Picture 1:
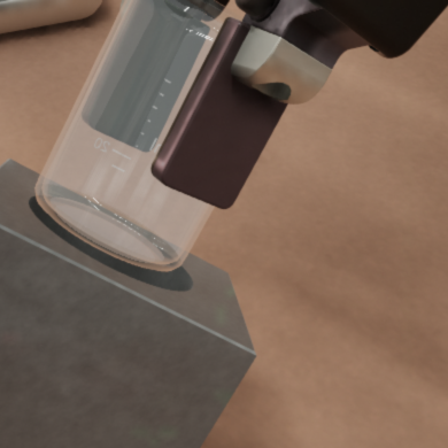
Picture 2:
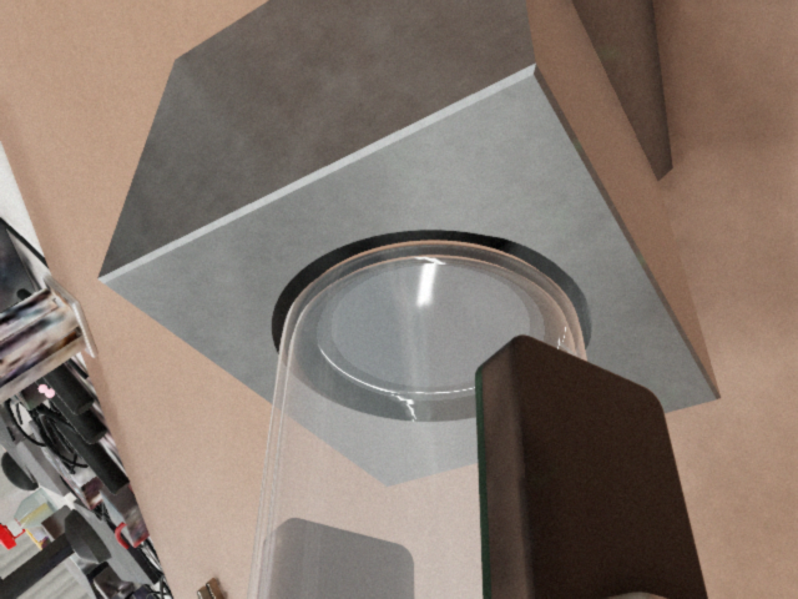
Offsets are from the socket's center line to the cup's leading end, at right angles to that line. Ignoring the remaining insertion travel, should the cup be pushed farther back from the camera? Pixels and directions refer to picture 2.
Yes.
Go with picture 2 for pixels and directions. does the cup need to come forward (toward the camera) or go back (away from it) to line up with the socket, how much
back, 3.2 mm
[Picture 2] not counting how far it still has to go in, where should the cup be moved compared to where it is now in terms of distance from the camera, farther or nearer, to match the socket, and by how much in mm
farther, 3.2 mm
